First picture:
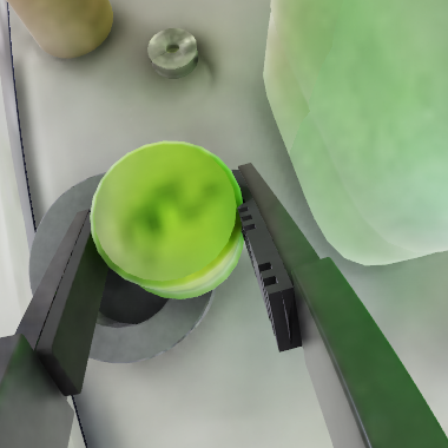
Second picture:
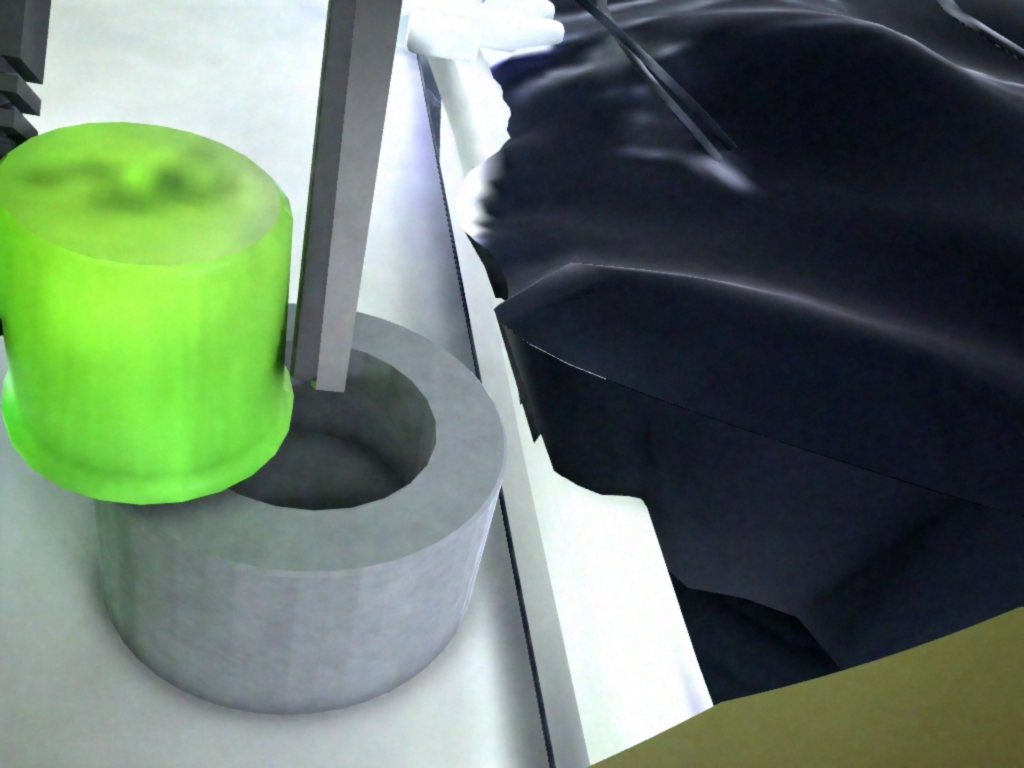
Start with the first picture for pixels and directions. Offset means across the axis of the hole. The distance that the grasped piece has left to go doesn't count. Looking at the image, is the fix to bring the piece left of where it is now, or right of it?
The fix is to bring it left.

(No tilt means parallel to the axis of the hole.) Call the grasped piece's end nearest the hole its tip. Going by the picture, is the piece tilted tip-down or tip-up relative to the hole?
tip-down

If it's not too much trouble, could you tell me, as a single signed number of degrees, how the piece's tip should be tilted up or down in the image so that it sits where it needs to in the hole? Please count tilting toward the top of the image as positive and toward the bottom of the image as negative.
+3.0°

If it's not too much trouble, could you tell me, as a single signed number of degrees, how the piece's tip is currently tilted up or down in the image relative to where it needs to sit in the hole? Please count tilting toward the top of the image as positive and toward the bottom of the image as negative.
-3.0°

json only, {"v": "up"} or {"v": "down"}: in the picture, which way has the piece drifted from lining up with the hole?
{"v": "up"}

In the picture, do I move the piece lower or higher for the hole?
Move it lower in the picture.

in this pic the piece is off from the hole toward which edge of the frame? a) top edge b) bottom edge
a

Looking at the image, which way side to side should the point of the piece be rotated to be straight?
Left

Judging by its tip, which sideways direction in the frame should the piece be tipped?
Left
